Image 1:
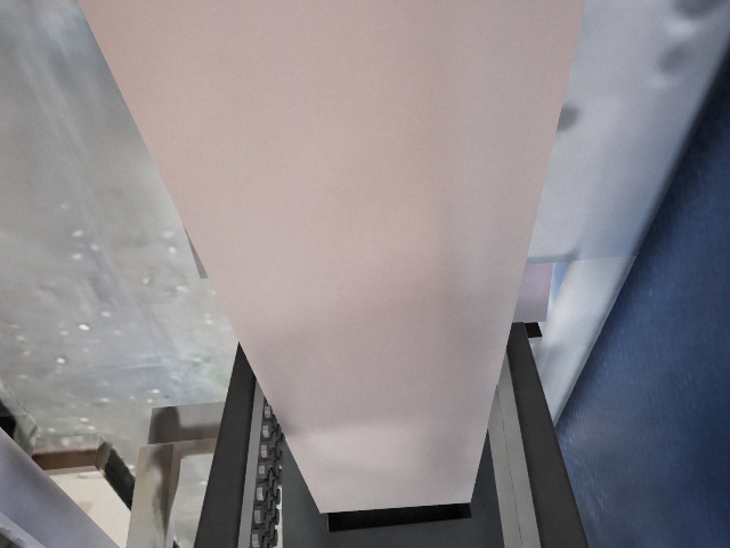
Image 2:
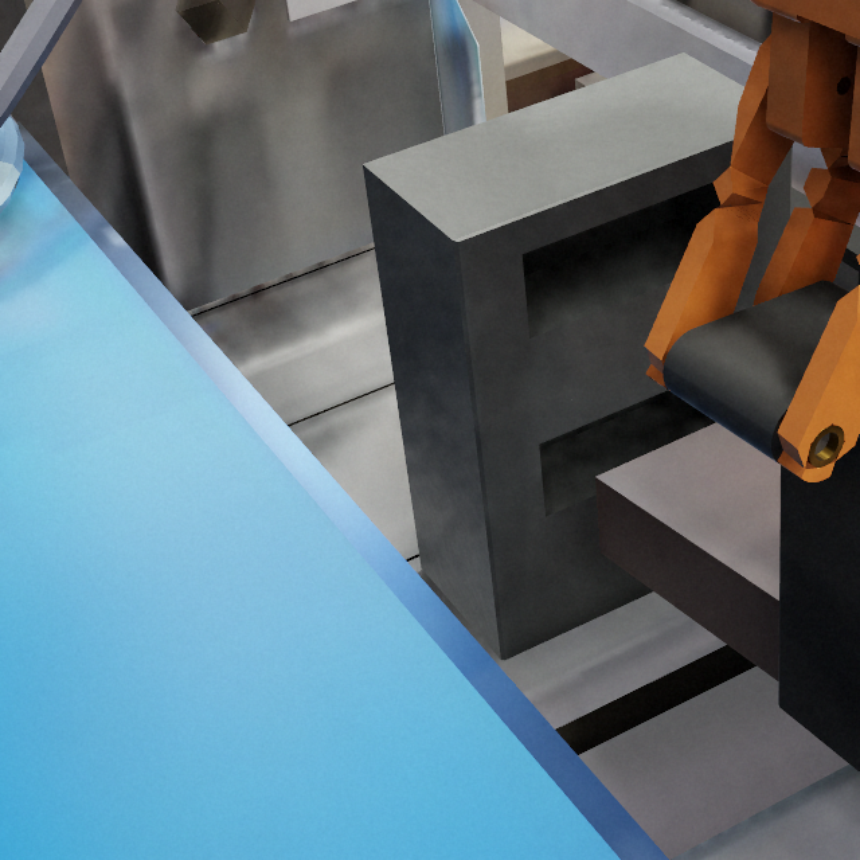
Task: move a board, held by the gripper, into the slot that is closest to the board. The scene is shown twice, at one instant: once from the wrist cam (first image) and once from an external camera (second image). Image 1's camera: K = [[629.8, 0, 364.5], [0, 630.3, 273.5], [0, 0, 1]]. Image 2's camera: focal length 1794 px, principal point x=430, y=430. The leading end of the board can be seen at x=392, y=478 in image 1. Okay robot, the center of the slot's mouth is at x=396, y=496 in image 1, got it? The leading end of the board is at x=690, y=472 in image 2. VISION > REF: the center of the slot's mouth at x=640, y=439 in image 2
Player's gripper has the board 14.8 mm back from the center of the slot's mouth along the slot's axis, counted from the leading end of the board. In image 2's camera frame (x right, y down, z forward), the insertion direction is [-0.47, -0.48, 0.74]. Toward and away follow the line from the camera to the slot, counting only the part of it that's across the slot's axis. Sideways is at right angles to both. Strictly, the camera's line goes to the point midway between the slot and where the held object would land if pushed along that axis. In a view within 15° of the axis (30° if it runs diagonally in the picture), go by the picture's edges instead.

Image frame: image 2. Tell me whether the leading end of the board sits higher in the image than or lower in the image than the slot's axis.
Higher

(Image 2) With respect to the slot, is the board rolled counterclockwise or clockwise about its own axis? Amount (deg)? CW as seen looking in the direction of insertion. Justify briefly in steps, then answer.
Across its leading end, its midline runs from x=597, y=515 to x=778, y=432
Matched to the slot, that would run from x=598, y=520 to x=778, y=427
So it's rolled about 3° clockwise
So: Clockwise, 3 deg

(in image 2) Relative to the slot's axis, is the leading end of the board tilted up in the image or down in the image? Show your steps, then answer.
Leading end at x=690, y=472
20 mm back along its center line: x=759, y=515
If it were straight, that would be at x=752, y=526
The difference has a component of 12.3 px up in the image
At about 5.38 px/mm, that's 12.3 / 5.38 = 2.3 mm
Its tail end leans asin(2.3 / 20) = 7° that way, so its leading end points down in the image
So: Down

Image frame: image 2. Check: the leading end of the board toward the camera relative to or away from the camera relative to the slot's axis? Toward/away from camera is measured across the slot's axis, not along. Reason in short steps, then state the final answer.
Image 2: leading end at x=690, y=472, slot at x=640, y=439
Image 1: leading end at x=392, y=478, slot at x=396, y=496
Let g be the gap along the axis, d the offset away from image 2's camera, and s the offset downward in image 2
s ≈ -1.5 mm
In image 2 it looks 11.6 mm out along the axis: 0.74 g + 0.68 d = 11.6
In image 1 it looks -1.8 mm across the axis (right is positive): -0.76 d + 0.66 s = -1.8
Solving: g = 14.7 mm, d = 1.1 mm
So: Away

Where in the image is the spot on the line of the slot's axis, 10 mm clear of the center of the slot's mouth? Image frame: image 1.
x=398, y=484

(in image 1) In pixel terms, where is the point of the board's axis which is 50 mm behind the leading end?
x=385, y=413

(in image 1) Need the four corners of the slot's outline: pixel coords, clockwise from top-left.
x=324, y=476, x=460, y=463, x=472, y=517, x=327, y=532

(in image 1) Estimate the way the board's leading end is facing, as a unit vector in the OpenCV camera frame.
[0.07, 0.58, 0.81]

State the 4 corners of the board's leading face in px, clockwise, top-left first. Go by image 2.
x=595, y=476, x=778, y=394, x=778, y=468, x=600, y=552

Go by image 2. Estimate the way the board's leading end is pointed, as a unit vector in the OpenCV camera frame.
[-0.53, -0.39, 0.75]

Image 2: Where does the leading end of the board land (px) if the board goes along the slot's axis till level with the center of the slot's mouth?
x=647, y=435

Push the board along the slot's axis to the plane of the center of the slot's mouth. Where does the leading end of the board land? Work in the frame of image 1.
x=391, y=497
